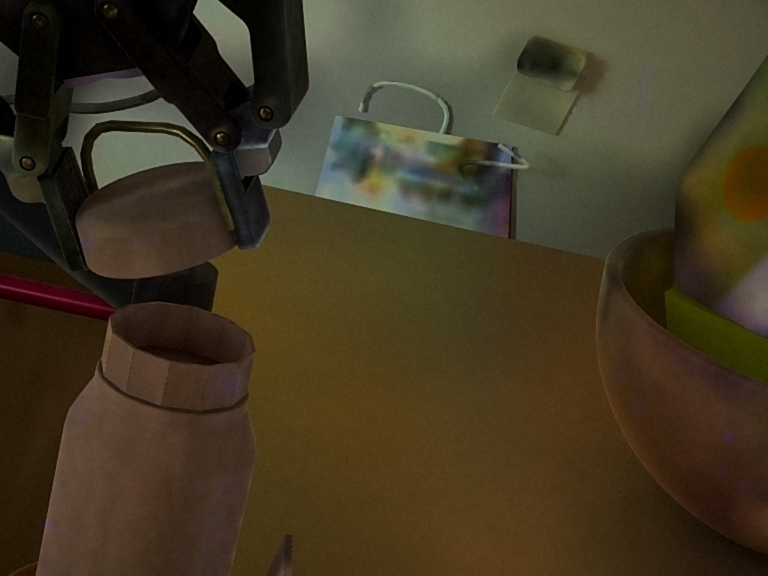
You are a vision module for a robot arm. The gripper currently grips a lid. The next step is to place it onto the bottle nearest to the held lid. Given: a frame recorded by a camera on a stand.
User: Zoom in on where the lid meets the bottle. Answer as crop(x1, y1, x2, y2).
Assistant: crop(0, 170, 350, 520)
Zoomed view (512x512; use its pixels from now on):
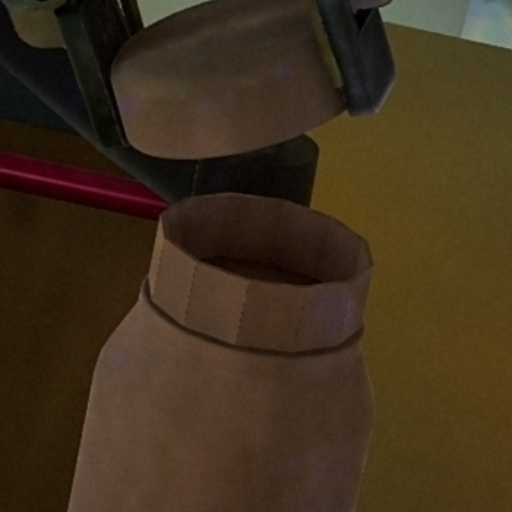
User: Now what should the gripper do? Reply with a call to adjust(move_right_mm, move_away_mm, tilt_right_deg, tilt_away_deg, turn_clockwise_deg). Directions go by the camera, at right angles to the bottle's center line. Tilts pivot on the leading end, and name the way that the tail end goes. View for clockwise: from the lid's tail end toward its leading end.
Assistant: adjust(10.7, 3.3, 25, 1, 0)
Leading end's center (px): (248, 106)
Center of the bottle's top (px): (267, 239)
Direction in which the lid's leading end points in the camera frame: [0.21, 0.90, 0.38]
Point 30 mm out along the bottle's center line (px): (290, 127)
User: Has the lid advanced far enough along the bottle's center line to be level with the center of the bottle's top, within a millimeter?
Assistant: No
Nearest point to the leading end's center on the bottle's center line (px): (293, 110)
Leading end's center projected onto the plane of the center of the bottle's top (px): (222, 235)
